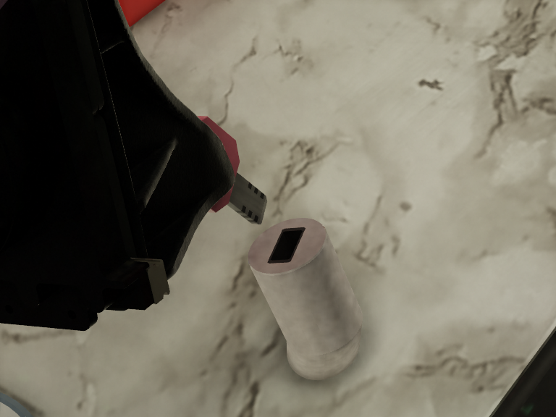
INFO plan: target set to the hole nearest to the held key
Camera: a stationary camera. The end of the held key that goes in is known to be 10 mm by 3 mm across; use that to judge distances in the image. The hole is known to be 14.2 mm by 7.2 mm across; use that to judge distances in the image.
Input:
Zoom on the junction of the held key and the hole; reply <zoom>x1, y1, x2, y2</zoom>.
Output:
<zoom>200, 130, 360, 290</zoom>
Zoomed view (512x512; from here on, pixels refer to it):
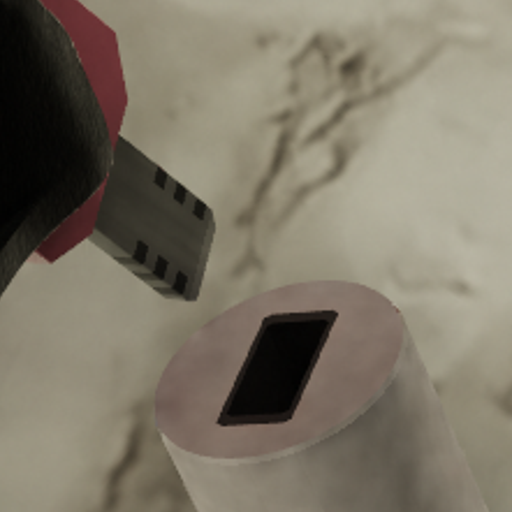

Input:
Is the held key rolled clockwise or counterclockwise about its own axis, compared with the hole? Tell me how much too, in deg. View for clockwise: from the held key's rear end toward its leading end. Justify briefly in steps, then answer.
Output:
Across its leading end, its midline runs from (191, 306) to (213, 222)
Matched to the hole, that would run from (197, 306) to (207, 222)
So it's rolled about 8° clockwise
=> 8° clockwise

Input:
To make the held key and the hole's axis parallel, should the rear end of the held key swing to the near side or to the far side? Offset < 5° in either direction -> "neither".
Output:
Far side

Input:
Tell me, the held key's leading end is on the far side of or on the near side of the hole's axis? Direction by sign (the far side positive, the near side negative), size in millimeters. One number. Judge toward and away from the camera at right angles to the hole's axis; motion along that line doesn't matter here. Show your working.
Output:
Leading end at (202, 264), hole at (277, 367)
Gap along the axis ≈ 14.2 mm
Pushed straight in, it lands at (251, 368)
Its miss has a component of 9.9 px to the far side
Scale that way ≈ 5.68 px/mm
Offset = 9.9 / 5.68 = 1.7 mm
=> 1.7

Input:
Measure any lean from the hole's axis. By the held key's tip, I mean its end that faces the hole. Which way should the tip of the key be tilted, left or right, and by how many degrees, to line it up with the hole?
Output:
Left, 16 degrees

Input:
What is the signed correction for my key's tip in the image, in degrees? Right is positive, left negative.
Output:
-16°
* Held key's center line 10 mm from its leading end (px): (154, 226)
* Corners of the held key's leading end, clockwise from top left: (204, 221), (222, 222), (200, 306), (182, 305)
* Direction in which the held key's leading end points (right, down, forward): [0.47, 0.38, 0.80]
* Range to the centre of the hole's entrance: 45.5 cm
